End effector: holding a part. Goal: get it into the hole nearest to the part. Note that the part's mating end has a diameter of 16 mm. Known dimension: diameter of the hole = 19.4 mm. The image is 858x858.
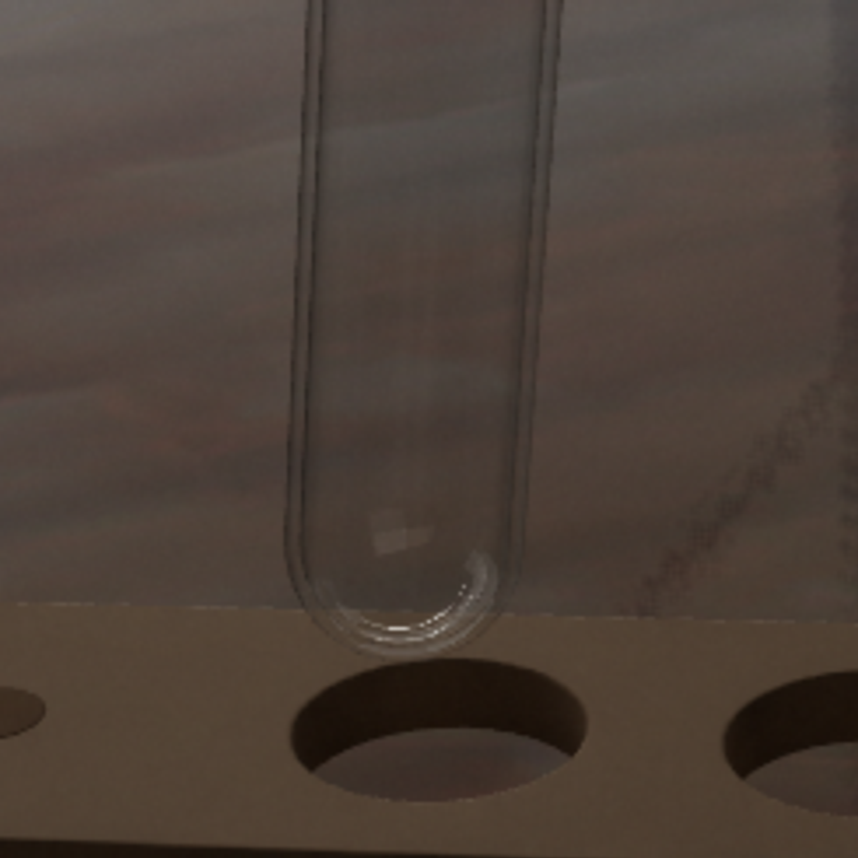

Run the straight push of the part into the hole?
Not yet. Swing the part's top 6° left, pivoting on its lower end. Shift the part 2.4 mm right and 6.1 mm towards the camera. Then guide it straight in.

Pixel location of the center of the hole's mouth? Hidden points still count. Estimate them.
(439, 727)

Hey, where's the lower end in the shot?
(398, 650)

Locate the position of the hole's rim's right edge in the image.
(587, 718)

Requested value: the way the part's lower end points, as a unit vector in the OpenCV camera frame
[-0.04, 0.90, 0.44]

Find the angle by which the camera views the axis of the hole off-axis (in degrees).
62°

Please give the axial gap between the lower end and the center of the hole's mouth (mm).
2.8 mm

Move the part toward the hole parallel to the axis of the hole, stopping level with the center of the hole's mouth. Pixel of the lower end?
(400, 687)
